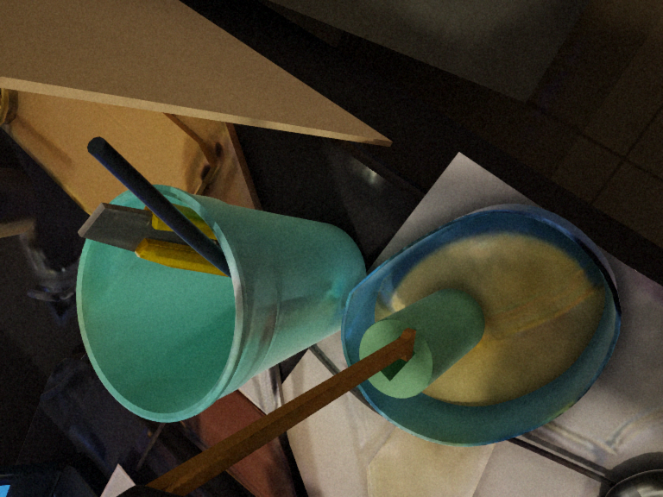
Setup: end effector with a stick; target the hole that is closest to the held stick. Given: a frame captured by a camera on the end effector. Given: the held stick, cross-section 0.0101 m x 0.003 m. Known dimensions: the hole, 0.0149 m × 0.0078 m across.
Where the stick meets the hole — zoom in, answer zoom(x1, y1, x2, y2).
zoom(350, 260, 490, 400)
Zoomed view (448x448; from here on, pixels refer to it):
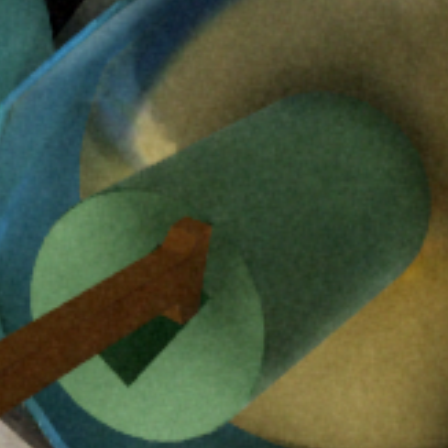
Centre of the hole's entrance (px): (143, 316)
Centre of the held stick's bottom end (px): (192, 264)
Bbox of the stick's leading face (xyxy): [172, 215, 212, 313]
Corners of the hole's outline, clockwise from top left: (158, 242), (211, 297), (128, 387), (77, 334)
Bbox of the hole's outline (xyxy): [77, 242, 211, 387]
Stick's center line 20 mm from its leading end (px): (91, 326)
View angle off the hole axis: 30.2 deg
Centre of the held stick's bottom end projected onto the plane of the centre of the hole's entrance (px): (202, 258)
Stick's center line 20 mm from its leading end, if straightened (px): (107, 319)
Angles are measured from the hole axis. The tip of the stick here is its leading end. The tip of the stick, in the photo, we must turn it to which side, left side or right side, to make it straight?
left
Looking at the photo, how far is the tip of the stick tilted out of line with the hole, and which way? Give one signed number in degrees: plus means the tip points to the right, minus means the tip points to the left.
4.8°
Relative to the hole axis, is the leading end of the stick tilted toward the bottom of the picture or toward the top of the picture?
Up
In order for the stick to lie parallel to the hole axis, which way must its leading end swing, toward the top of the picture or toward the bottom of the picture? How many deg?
Down, 3.1 deg
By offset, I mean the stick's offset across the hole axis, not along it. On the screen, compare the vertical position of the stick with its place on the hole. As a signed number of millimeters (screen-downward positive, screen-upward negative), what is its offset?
-7.3 mm
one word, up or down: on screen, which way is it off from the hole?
up
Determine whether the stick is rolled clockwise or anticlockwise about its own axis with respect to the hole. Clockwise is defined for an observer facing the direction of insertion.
Anticlockwise
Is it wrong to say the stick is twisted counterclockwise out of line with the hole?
No
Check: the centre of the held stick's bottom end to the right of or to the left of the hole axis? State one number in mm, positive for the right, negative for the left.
+6.6
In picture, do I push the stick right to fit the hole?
No
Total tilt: 5.7 deg
